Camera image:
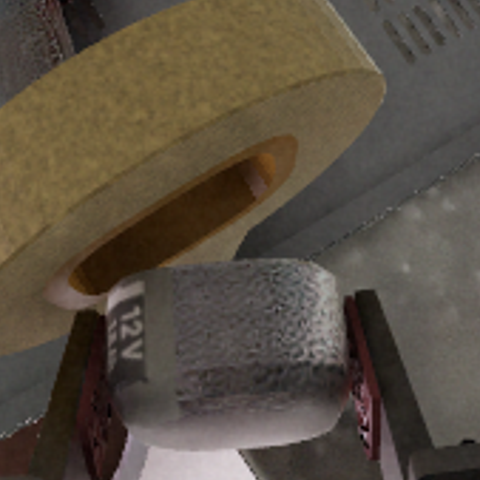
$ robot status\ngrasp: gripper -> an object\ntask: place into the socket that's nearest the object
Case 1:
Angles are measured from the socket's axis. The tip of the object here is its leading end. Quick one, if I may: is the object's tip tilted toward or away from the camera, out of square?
Away
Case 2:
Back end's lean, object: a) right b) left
b
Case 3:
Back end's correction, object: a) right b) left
a
